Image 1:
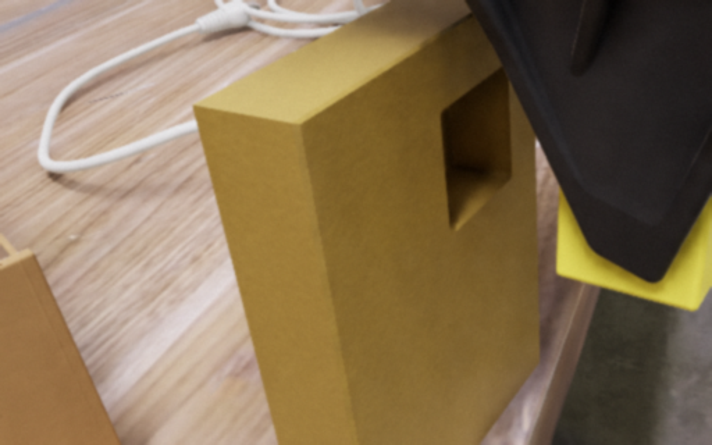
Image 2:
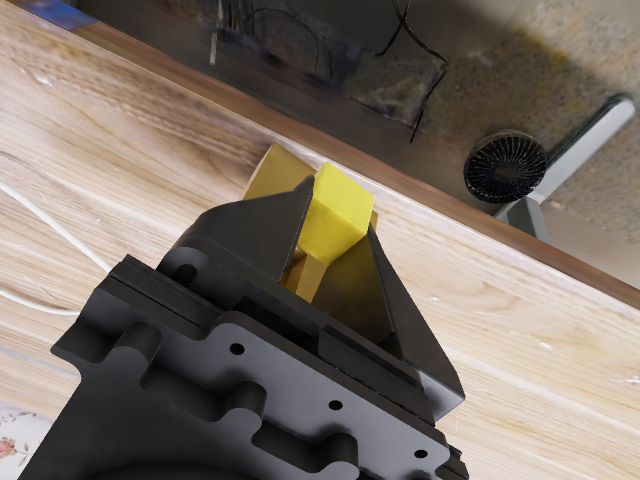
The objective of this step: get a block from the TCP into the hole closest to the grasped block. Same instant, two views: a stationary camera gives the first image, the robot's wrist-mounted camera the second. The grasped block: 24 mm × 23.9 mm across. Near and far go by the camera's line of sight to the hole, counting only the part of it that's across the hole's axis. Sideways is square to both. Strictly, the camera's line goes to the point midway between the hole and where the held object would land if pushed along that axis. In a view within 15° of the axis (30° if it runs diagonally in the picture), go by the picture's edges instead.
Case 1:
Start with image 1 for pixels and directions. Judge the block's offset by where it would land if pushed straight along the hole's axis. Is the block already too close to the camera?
Yes
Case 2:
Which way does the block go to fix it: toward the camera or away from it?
Away from the camera, 1 mm.
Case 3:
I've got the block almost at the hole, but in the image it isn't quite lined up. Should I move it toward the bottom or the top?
top
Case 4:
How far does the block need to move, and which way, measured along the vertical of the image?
4 mm toward the top
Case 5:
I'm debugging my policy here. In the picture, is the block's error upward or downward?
Downward
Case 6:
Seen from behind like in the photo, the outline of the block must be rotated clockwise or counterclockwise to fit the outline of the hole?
counterclockwise
